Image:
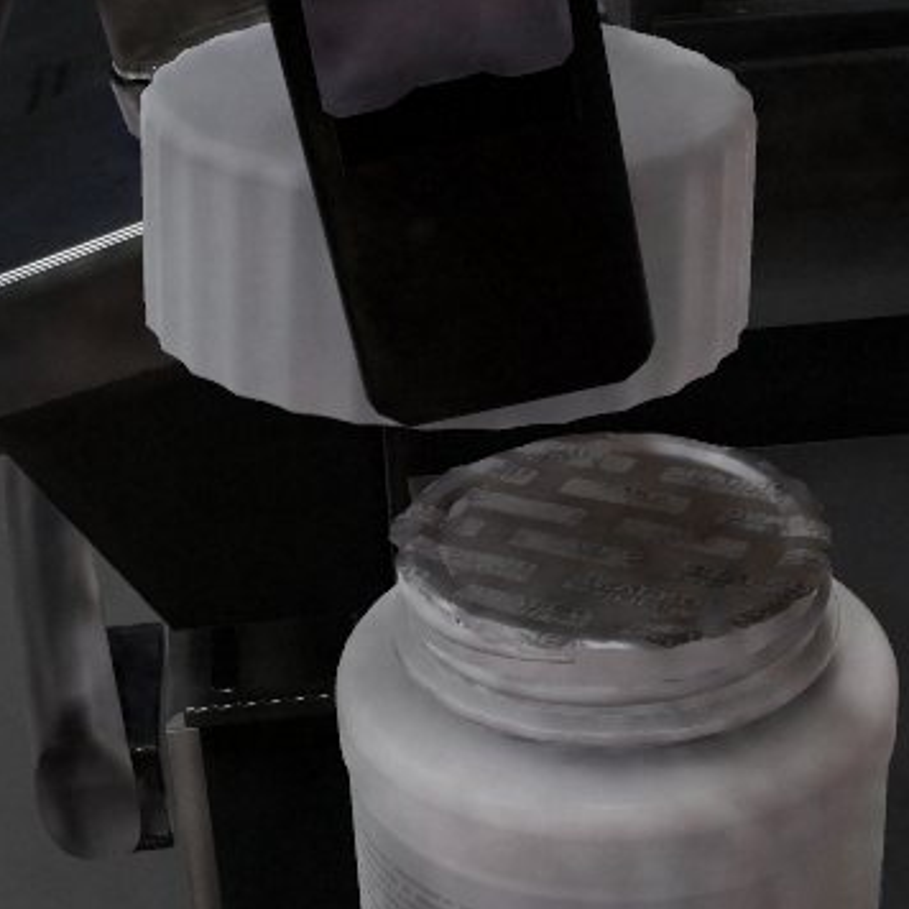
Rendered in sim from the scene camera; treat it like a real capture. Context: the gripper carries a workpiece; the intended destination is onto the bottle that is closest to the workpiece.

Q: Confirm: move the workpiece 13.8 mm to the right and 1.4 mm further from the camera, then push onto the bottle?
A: No. Swing the workpiece's top 3 degrees to the left, pivoting on its lower end. Then make that move, and guide it straight on.

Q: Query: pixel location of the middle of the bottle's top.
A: (610, 527)

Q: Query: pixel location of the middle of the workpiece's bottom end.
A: (447, 302)

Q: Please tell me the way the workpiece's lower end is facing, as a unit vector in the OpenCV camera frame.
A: [-0.03, 0.89, 0.45]

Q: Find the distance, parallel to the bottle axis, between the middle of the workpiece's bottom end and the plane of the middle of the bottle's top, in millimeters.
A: 23.4 mm

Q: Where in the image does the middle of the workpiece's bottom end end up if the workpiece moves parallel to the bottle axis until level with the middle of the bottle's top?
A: (459, 539)
